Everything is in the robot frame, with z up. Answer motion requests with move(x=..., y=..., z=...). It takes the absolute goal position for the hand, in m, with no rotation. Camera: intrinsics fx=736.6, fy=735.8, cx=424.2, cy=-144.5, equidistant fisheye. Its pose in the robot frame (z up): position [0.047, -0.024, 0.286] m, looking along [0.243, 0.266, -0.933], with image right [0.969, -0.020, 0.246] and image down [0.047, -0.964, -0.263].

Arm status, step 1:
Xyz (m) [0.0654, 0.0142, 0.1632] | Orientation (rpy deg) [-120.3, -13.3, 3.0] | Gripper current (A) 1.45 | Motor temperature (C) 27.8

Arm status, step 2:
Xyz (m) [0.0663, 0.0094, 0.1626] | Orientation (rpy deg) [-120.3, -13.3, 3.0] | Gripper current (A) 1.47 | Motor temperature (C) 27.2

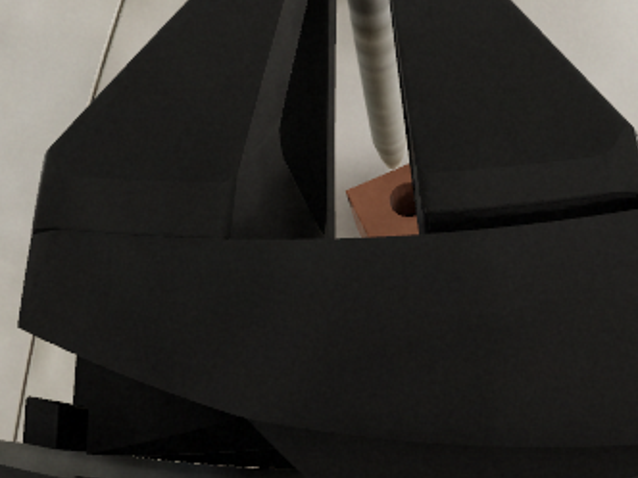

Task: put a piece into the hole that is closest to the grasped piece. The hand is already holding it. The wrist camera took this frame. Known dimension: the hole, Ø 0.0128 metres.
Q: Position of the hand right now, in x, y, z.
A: [0.0663, 0.0094, 0.1626]

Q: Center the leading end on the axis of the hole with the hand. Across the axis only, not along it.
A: move(x=0.0694, y=0.0113, z=0.1622)

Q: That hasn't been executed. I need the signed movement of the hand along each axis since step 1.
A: [0.0009, -0.0048, -0.0006]

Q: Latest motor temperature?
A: 27.2 C
